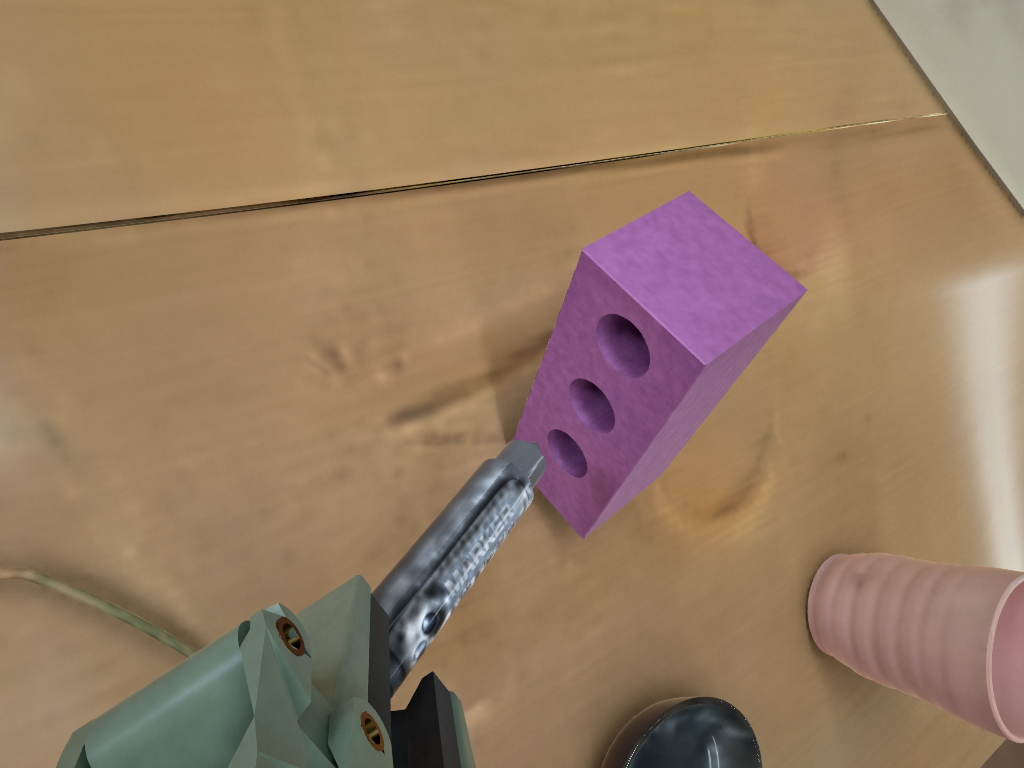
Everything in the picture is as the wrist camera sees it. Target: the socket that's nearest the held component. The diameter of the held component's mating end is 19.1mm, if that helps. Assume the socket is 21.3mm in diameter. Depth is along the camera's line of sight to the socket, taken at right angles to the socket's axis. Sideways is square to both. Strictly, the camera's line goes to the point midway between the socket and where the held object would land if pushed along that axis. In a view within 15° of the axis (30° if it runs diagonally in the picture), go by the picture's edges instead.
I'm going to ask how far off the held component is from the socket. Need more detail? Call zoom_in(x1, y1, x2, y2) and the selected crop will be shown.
zoom_in(280, 210, 690, 620)
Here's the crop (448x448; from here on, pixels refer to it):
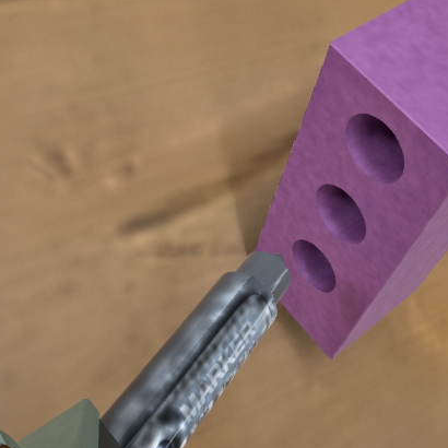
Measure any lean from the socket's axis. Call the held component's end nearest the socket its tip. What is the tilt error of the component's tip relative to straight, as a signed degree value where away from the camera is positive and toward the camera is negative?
+15°
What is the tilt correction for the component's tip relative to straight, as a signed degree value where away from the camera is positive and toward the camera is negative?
-15°
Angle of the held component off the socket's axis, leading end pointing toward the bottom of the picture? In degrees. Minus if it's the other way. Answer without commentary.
-13
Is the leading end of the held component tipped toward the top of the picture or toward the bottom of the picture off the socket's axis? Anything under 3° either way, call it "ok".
Up
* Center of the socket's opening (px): [340, 214]
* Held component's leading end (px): [280, 256]
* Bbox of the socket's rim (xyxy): [315, 184, 365, 244]
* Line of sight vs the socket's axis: 57°
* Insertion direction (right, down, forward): [0.75, -0.47, 0.47]
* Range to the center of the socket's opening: 23.9 cm
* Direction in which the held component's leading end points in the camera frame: [0.49, -0.54, 0.68]
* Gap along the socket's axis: 0.025 m
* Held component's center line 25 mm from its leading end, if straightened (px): [214, 301]
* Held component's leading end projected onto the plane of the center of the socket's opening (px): [340, 214]
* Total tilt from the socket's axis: 19°
